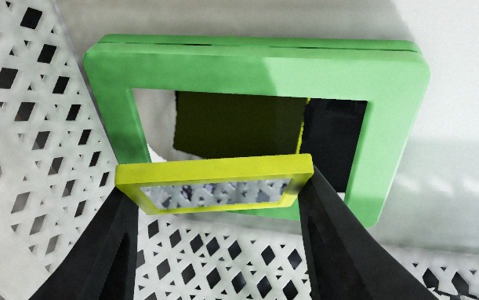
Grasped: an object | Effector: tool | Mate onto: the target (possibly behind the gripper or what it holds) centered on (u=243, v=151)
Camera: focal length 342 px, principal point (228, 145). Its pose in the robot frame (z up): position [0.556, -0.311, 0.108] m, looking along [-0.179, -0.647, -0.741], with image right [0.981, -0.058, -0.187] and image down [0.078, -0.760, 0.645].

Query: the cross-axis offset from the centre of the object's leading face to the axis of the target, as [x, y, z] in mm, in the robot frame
[6.6, -0.5, 0.0]

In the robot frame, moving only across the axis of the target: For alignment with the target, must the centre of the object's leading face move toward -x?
no

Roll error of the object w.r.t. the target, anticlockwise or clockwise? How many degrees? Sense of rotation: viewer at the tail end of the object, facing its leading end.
5 degrees clockwise

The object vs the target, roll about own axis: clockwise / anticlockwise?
clockwise

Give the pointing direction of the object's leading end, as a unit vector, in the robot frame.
[-0.20, 0.45, -0.87]

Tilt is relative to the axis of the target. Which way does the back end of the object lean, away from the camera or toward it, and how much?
Away from the camera, 24 degrees.

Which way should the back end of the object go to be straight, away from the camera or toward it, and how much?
Toward the camera, 24 degrees.

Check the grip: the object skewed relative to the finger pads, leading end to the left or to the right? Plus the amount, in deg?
0 degrees

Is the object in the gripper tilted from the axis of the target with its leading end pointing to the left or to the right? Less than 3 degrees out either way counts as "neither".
left

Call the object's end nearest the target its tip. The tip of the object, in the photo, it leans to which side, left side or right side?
left

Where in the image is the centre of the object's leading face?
(216, 180)

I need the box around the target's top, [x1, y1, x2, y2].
[75, 50, 439, 231]

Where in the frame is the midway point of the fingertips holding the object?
(216, 182)

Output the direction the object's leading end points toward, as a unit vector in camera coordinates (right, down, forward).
[-0.06, -0.92, 0.39]

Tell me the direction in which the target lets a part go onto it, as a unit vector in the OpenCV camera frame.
[0.19, -0.64, 0.74]

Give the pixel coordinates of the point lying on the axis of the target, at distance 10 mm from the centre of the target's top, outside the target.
(239, 170)

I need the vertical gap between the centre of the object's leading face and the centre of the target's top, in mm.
16
